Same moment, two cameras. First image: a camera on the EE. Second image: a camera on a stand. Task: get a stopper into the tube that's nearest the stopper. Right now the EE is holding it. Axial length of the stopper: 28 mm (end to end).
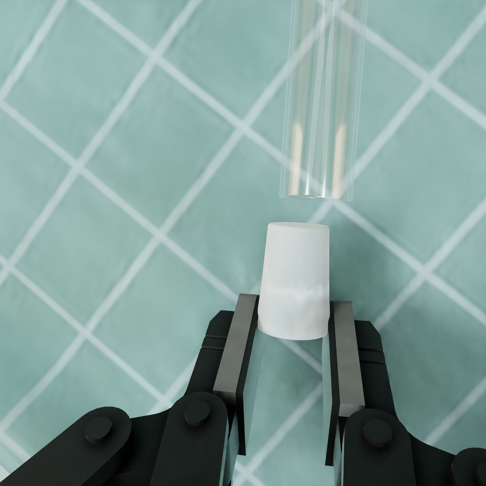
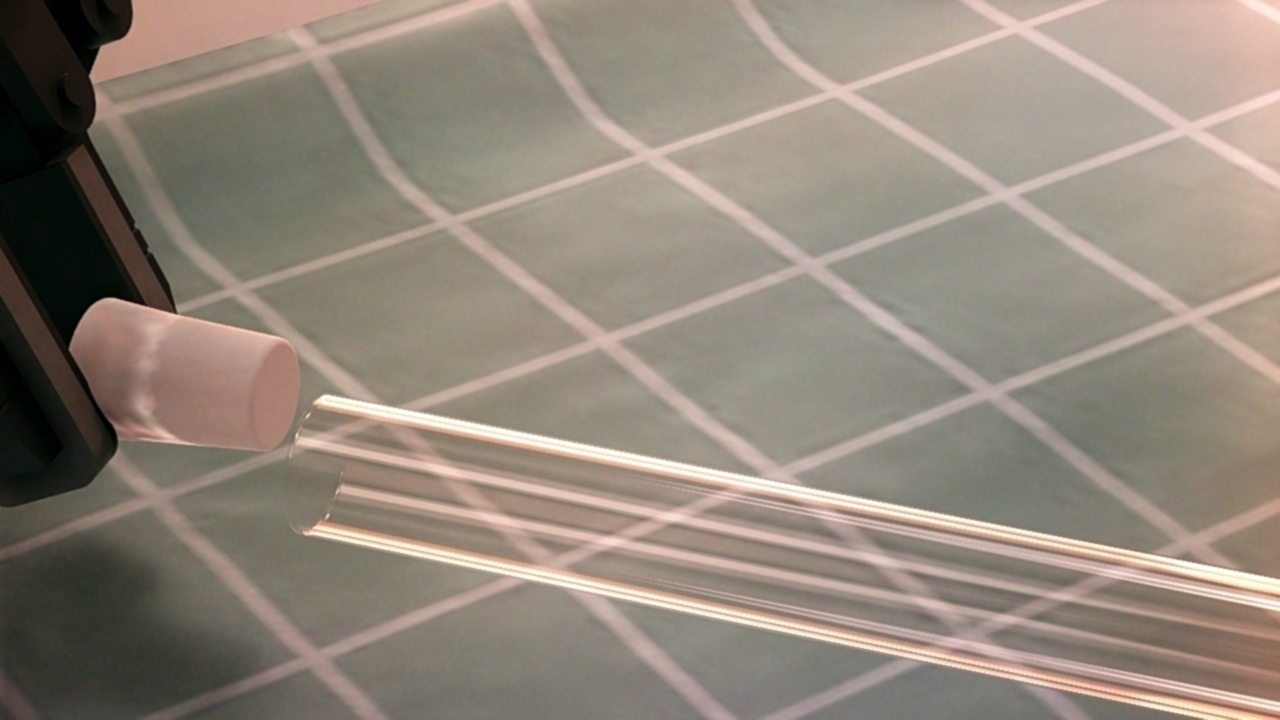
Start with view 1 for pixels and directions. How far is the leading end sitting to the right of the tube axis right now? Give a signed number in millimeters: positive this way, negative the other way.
-4
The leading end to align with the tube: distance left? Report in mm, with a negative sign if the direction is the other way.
-4
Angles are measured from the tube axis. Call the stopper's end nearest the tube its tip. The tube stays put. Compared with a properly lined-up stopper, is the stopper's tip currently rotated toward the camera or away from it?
The tip is rotated 2.1° toward the camera.
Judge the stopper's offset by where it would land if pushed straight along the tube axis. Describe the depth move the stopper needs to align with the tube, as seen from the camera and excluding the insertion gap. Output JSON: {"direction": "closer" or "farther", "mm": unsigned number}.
{"direction": "farther", "mm": 7}
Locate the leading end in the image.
(298, 224)
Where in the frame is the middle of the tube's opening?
(315, 198)
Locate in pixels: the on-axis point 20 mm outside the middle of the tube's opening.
(309, 270)
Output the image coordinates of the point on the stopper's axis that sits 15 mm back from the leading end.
(295, 280)
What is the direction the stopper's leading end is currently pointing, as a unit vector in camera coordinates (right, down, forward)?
[0.04, -0.99, -0.13]
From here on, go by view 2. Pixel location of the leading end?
(276, 395)
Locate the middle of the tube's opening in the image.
(313, 463)
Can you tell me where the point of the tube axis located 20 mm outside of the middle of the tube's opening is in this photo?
(183, 437)
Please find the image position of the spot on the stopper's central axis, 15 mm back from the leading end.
(179, 380)
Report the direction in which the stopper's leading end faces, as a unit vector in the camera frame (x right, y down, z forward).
[0.93, 0.14, -0.33]
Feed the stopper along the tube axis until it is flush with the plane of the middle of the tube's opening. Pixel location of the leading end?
(322, 404)
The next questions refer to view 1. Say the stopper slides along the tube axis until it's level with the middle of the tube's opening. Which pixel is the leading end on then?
(300, 197)
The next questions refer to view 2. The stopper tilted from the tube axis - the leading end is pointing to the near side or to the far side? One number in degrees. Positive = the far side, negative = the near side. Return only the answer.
-0.7
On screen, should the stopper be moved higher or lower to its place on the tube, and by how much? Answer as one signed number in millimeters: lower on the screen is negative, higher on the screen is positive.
-8 mm
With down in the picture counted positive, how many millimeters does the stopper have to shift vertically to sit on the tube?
8 mm
